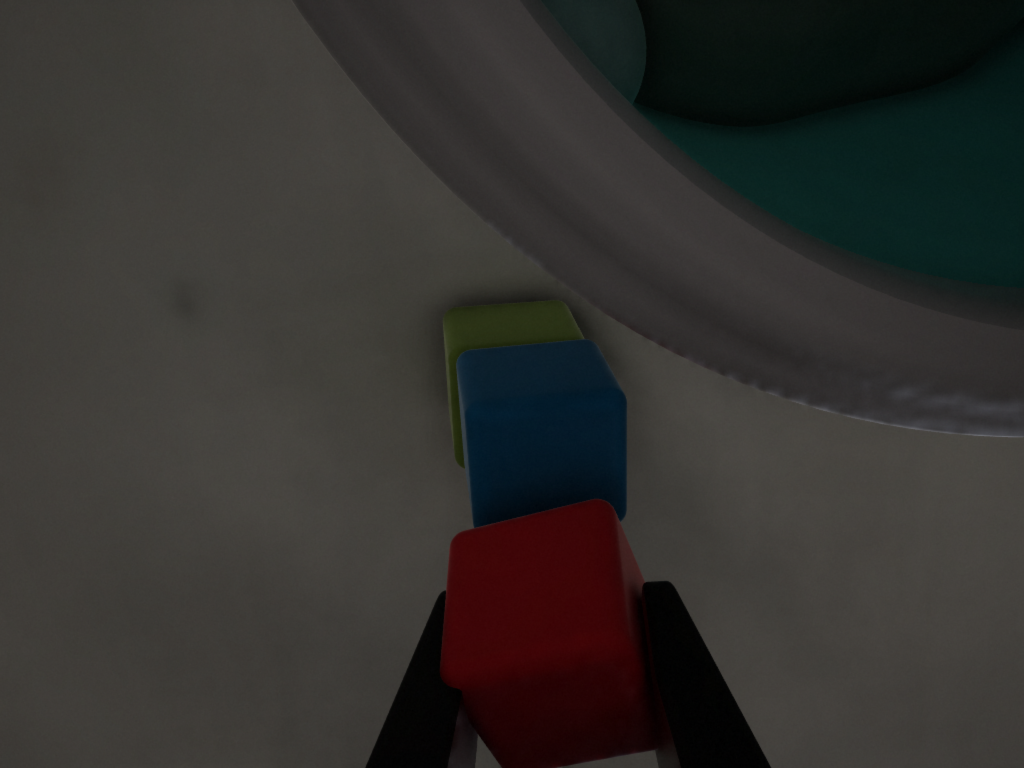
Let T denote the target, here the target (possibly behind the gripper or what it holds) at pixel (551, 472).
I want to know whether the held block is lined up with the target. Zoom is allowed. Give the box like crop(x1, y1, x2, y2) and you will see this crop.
crop(370, 328, 810, 768)
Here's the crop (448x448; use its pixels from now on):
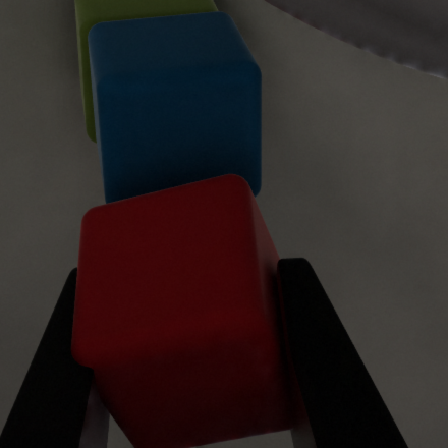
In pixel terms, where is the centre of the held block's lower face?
x=187, y=240
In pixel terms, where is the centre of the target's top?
x=184, y=147
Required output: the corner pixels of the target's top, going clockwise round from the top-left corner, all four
x=100, y=85, x=262, y=70, x=261, y=203, x=110, y=219
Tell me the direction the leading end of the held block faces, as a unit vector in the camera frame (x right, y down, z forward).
[0.01, -0.62, 0.78]
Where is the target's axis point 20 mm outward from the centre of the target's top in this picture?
x=206, y=218
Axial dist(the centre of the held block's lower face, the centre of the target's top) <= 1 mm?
No
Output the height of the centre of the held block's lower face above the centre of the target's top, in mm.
14
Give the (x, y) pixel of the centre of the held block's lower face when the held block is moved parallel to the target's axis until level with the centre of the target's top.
x=173, y=189
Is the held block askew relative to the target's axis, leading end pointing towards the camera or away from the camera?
Towards
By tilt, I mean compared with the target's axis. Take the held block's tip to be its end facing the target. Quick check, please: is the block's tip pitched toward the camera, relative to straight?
Yes
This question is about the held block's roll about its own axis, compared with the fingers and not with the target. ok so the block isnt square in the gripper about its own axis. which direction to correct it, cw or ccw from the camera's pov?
cw
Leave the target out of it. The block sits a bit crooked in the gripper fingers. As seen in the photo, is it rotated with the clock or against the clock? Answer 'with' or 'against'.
against
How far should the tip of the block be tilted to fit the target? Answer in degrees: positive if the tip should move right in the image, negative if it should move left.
-10°
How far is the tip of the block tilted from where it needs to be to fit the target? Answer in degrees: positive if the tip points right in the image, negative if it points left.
+10°
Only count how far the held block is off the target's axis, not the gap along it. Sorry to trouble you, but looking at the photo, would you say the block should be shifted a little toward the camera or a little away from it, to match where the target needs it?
toward
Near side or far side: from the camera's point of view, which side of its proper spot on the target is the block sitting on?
Far side
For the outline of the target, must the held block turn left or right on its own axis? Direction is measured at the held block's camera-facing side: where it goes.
Right
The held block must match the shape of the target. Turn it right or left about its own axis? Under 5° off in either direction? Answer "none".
Right
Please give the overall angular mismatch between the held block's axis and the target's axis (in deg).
16
